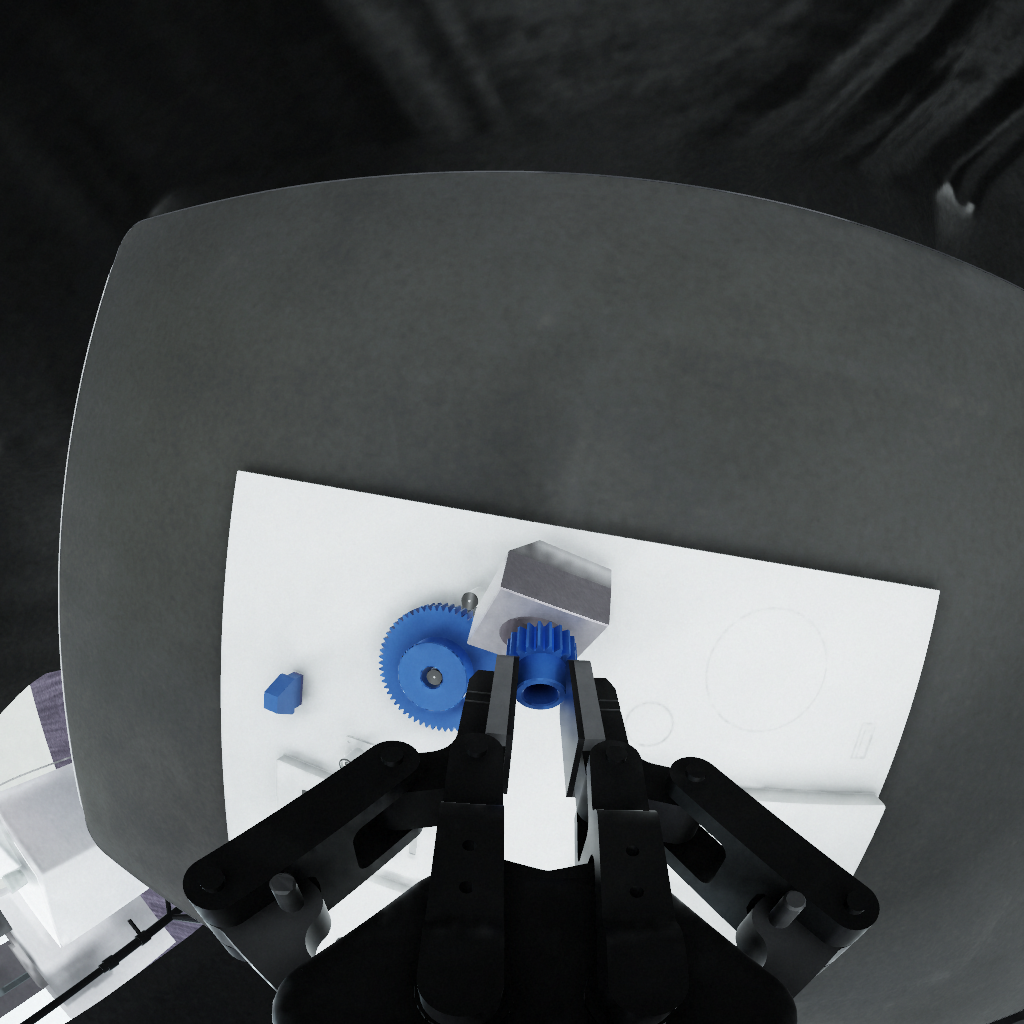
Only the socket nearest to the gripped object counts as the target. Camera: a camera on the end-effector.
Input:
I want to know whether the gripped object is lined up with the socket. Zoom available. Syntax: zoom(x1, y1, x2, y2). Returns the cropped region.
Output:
zoom(460, 580, 620, 740)
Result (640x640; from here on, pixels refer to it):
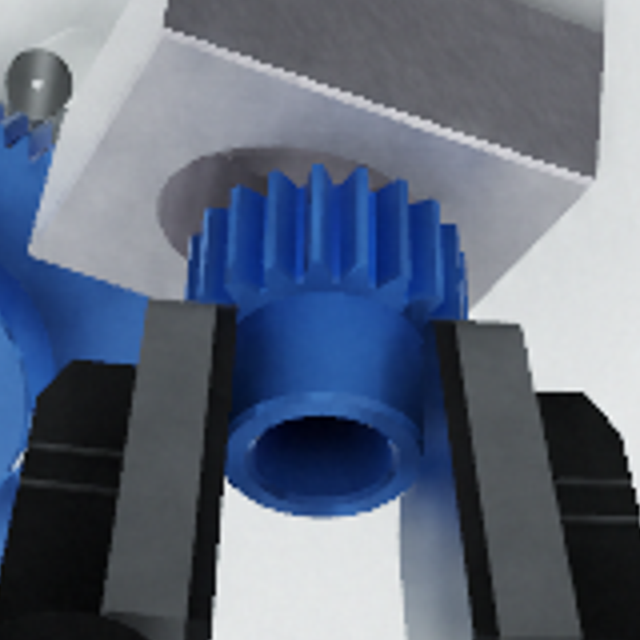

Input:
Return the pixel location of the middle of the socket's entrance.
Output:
[296, 229]

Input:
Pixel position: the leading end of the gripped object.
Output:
[326, 261]

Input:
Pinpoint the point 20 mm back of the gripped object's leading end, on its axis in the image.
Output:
[323, 457]

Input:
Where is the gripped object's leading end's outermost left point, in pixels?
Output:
[188, 249]

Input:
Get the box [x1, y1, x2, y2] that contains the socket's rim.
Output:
[157, 146, 436, 304]

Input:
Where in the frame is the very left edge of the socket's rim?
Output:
[156, 206]

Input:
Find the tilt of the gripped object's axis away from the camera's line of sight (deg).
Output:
47°

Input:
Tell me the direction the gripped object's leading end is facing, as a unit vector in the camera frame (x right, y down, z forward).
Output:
[0.05, -0.53, 0.84]

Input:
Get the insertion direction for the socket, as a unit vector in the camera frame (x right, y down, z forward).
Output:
[0.17, -0.67, 0.73]

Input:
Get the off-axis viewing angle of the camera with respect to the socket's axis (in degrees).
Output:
57°

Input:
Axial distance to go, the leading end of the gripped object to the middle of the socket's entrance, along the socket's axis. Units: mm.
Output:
4.1 mm

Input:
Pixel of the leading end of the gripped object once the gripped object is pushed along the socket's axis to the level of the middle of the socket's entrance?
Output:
[333, 220]

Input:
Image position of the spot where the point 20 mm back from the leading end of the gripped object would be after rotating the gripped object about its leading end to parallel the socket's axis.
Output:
[290, 479]

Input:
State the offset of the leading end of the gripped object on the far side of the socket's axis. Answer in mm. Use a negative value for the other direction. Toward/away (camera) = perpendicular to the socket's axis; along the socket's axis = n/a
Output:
-2.3

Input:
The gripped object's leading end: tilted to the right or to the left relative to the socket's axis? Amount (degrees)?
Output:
left, 6°

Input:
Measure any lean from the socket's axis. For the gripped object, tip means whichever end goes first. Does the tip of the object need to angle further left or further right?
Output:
Further right

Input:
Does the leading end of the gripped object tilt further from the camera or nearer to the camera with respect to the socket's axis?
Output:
further

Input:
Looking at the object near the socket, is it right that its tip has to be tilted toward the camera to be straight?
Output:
Yes

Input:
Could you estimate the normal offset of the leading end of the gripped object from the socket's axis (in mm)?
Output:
3.7 mm
